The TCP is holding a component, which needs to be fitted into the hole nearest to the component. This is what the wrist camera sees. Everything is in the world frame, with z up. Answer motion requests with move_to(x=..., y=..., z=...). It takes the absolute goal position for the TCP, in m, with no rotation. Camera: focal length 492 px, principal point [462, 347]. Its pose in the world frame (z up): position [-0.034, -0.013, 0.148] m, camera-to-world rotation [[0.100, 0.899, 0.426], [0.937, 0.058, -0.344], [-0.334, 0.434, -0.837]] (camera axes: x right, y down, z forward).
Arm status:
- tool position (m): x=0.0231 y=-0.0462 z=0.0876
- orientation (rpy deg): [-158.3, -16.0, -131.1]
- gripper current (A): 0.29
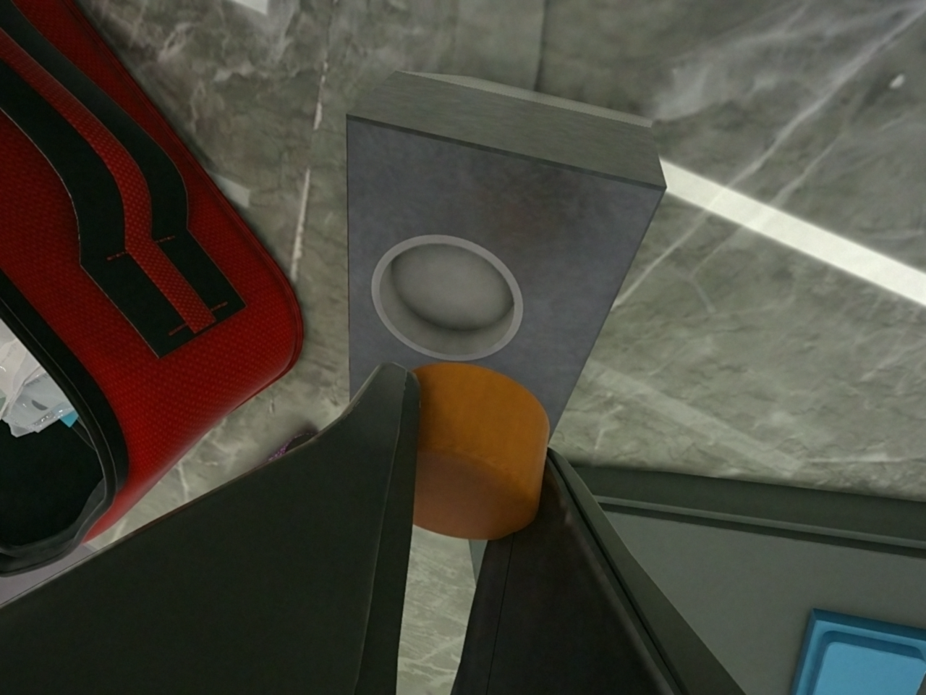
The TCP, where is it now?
x=0.0231 y=-0.0462 z=0.0876

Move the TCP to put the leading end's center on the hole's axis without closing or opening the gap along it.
move_to(x=0.0219, y=-0.0570, z=0.0892)
